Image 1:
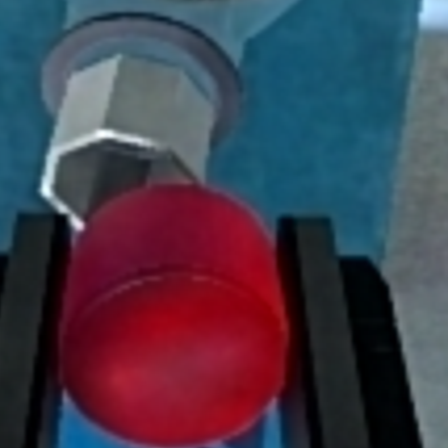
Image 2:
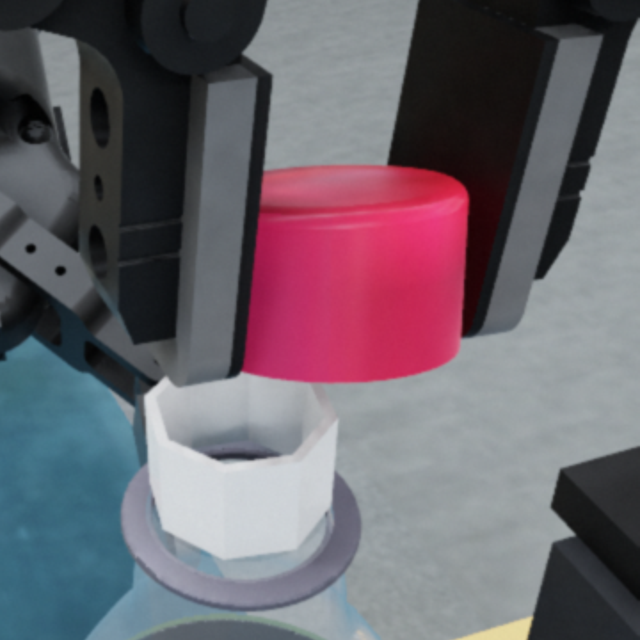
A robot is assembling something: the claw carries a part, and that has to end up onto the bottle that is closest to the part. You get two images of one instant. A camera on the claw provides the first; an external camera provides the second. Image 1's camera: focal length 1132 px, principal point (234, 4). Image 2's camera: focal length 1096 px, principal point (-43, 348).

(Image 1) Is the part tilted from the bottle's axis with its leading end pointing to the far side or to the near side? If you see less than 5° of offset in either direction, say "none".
Far side

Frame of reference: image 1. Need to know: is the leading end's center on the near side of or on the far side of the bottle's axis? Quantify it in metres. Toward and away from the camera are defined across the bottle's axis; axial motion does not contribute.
0.0034 m to the far side

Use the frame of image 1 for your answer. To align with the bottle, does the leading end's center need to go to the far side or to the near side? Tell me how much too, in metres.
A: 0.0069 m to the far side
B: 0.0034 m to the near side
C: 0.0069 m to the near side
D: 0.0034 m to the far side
B

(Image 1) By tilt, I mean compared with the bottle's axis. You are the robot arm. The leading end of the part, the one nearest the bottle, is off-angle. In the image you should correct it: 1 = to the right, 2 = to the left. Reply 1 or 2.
1

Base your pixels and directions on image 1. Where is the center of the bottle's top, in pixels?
(121, 188)

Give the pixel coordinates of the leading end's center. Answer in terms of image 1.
(172, 275)

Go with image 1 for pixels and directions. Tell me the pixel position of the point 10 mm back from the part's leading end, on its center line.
(173, 319)

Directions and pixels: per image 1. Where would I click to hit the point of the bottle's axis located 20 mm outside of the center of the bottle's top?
(96, 301)

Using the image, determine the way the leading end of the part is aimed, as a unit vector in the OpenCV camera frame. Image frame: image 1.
[-0.07, -0.36, 0.93]

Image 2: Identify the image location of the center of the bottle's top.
(238, 406)

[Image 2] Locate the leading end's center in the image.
(325, 340)

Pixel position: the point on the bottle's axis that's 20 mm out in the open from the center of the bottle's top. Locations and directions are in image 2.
(239, 280)

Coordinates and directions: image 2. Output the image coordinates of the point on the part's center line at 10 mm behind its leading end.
(326, 260)

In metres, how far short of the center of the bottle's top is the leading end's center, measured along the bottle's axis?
0.0112 m

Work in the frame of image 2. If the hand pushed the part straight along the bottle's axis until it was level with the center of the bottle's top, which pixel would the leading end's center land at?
(320, 409)

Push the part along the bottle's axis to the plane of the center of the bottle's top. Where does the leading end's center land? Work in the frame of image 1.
(181, 214)
